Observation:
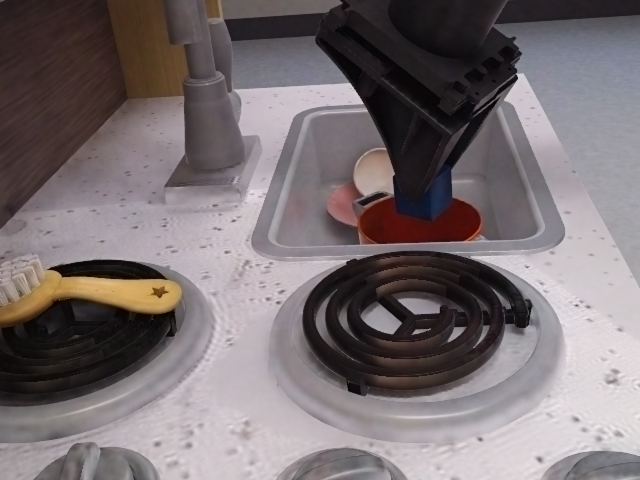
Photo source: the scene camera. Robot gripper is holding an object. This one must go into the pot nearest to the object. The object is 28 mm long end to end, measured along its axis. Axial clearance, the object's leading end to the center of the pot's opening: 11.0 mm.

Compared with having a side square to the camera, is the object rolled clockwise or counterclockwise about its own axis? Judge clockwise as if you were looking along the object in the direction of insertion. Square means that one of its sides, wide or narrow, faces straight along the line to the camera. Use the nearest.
Clockwise
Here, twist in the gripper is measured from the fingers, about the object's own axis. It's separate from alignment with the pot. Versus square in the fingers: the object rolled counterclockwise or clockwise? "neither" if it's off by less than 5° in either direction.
neither
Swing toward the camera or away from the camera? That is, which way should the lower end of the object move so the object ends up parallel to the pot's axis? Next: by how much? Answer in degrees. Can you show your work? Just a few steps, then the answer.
If it were straight, the object would be seen about 63° from end-on
It's seen about 60° from end-on
Its top leans 63 - 60 = 3° toward the camera, so its lower end points away from the camera
=> 3° toward
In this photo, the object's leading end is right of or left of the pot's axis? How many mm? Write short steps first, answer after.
Lower end at [424, 208], pot at [419, 220]
Gap along the axis ≈ 11.0 mm
Pushed straight in, it lands at [424, 223]
Its miss has a component of 5.2 px right
Scale that way ≈ 1.49 px/mm
Offset = 5.2 / 1.49 = 3.5 mm
=> 3.5 mm right
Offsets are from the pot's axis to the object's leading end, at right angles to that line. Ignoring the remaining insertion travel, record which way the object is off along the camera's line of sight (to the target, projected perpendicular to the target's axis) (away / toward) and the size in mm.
Toward, 4.8 mm
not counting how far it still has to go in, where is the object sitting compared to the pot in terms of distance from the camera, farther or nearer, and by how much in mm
nearer, 4.8 mm
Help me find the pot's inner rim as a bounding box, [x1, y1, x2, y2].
[359, 194, 480, 250]
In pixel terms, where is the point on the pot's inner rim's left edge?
[359, 221]
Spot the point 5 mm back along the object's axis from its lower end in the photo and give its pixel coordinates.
[423, 202]
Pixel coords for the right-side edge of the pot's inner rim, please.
[480, 218]
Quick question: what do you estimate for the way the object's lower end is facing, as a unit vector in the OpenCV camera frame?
[0.13, 0.85, 0.52]
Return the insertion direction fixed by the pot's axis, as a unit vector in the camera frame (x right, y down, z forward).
[0.08, 0.87, 0.49]
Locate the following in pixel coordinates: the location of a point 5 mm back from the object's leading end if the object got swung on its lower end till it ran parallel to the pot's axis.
[424, 202]
